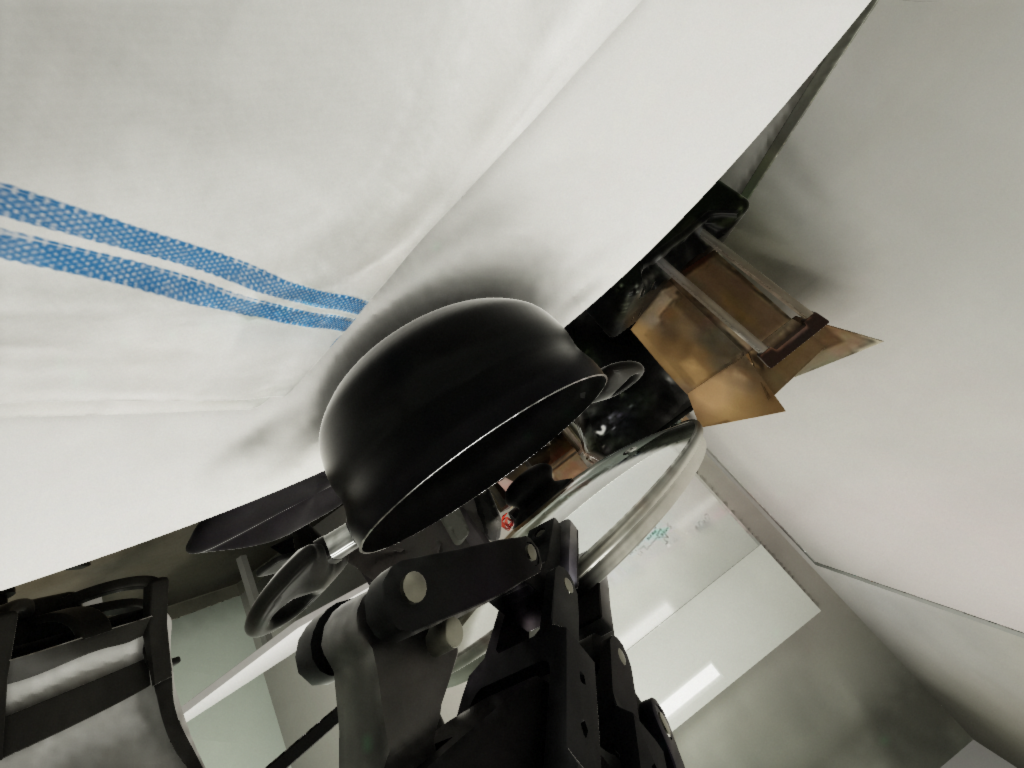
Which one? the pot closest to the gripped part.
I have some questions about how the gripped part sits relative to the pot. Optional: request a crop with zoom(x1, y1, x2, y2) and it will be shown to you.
zoom(220, 160, 750, 690)
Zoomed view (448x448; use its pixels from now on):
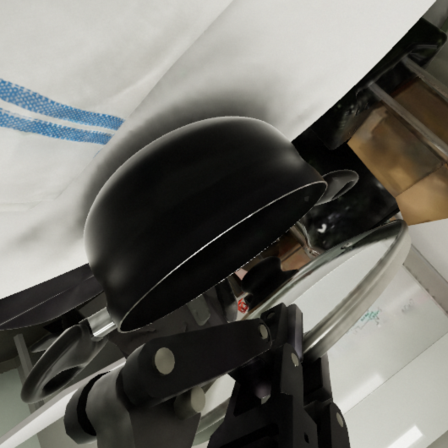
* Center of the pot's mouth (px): [235, 256]
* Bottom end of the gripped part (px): [254, 265]
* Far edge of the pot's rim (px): [243, 265]
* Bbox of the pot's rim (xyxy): [120, 182, 325, 329]
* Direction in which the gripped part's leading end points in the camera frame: [-0.61, -0.73, 0.31]
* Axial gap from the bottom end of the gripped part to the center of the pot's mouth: 21.1 mm
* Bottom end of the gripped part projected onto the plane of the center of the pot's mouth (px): [242, 247]
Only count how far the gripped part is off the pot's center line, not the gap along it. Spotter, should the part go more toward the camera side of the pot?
No
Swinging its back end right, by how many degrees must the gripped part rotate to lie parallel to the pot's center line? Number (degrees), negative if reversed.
-3
